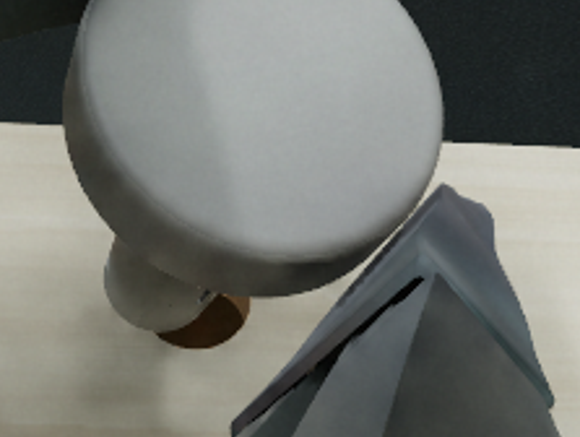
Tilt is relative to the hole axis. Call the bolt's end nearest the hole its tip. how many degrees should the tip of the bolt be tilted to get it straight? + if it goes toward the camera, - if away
+8°

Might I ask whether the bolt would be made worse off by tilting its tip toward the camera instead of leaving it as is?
No

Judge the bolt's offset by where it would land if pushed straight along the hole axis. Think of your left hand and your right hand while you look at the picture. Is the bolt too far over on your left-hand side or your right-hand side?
It's too far over on the left-hand side.

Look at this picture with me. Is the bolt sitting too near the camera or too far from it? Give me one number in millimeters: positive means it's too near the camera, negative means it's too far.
+3 mm

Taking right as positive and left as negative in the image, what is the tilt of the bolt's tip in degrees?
-12°

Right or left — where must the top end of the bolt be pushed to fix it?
It must be pushed to the left.
